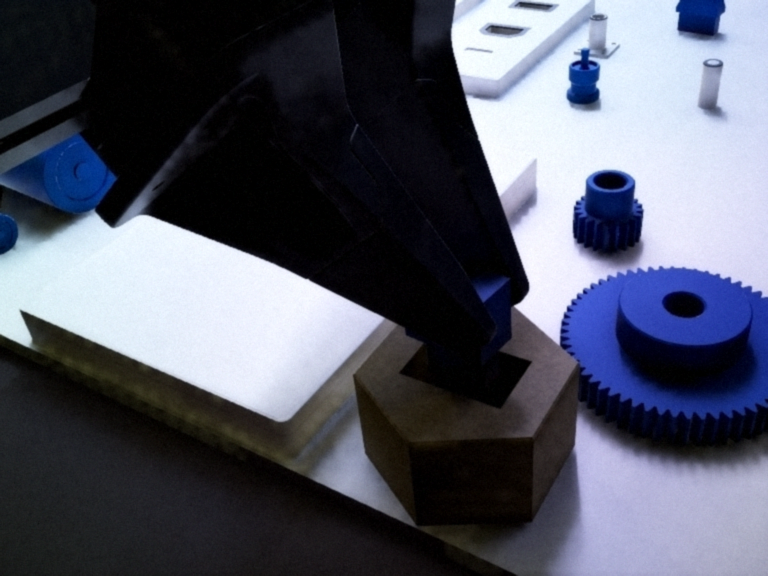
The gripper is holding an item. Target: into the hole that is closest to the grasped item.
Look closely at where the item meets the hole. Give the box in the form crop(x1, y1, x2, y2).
crop(290, 200, 570, 480)
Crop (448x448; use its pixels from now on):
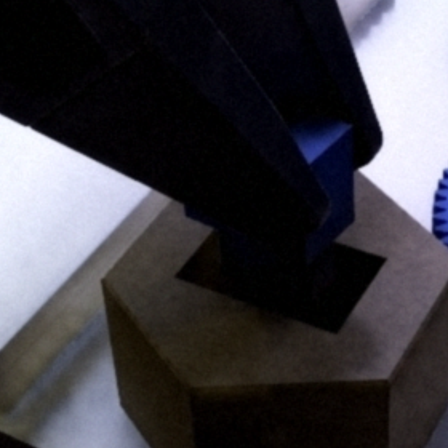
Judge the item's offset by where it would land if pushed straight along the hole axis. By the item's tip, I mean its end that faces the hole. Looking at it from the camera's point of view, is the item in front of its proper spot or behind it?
front
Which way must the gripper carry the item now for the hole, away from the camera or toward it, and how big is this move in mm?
Away from the camera, 2 mm.
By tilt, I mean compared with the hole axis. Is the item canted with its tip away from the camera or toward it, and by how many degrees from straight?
Tip toward the camera, 2°
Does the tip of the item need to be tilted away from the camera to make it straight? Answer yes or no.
yes
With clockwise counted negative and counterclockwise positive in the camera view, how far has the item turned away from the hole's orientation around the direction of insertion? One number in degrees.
-8°
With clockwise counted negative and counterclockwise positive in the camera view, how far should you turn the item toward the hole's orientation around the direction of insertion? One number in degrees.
+8°
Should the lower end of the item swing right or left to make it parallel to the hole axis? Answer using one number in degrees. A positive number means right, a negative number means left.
-1
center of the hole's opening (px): [280, 267]
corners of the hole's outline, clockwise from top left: [230, 208], [387, 258], [336, 334], [173, 277]
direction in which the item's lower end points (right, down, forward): [0.11, 0.82, 0.56]
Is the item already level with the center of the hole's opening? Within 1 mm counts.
yes
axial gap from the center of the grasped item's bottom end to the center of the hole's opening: 1 mm
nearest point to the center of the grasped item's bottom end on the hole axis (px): [280, 264]
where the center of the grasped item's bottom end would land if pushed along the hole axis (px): [273, 277]
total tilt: 3°
